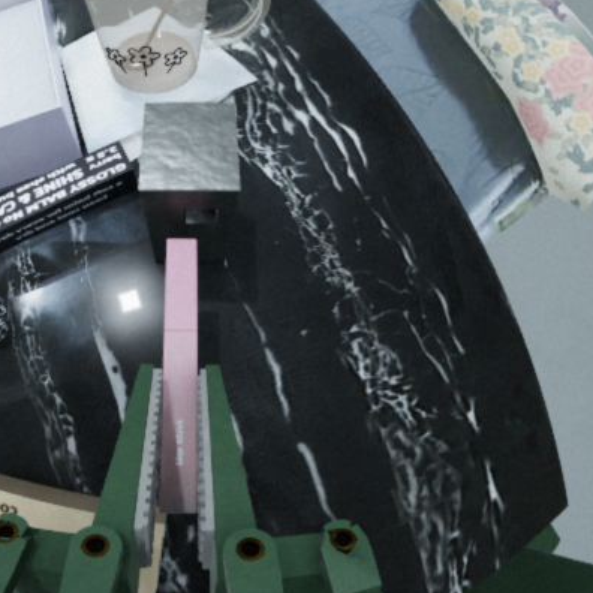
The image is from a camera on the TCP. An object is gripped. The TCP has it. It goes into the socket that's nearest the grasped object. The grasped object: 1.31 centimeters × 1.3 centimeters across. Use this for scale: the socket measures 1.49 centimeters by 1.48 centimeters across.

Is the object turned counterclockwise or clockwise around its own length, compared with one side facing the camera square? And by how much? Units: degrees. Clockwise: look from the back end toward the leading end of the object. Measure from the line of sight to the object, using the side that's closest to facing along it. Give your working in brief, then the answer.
Across its leading end, its midline runs from (166, 245) to (196, 246)
Square to the camera, that would run from (166, 245) to (196, 246)
So it's rolled about 0°
Final answer: 0°
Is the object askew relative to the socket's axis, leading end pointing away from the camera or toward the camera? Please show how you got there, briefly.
If it were straight, the object would be seen about 68° from end-on
It's seen about 58° from end-on
Its back end leans 68 - 58 = 10° toward the camera, so its leading end points away from the camera
Final answer: Away
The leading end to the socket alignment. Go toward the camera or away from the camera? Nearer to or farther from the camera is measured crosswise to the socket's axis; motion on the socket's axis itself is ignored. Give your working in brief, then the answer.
Leading end at (181, 246), socket at (200, 216)
Gap along the axis ≈ 12.5 mm
Pushed straight in, it lands at (181, 220)
Its miss has a component of 4.3 px away from the camera
Scale that way ≈ 0.95 px/mm
Offset = 4.3 / 0.95 = 4.5 mm
Final answer: Toward
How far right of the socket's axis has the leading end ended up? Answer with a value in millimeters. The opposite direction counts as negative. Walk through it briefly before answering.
Leading end at (181, 246), socket at (200, 216)
Gap along the axis ≈ 12.5 mm
Pushed straight in, it lands at (181, 220)
Its miss has a component of 18.6 px left
Scale that way ≈ 2.2 px/mm
Offset = 18.6 / 2.2 = 8.5 mm
Final answer: -8.5
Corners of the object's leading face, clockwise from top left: (166, 237), (196, 238), (195, 253), (167, 253)
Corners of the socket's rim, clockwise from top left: (183, 209), (218, 209), (216, 223), (184, 223)
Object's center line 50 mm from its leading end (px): (180, 353)
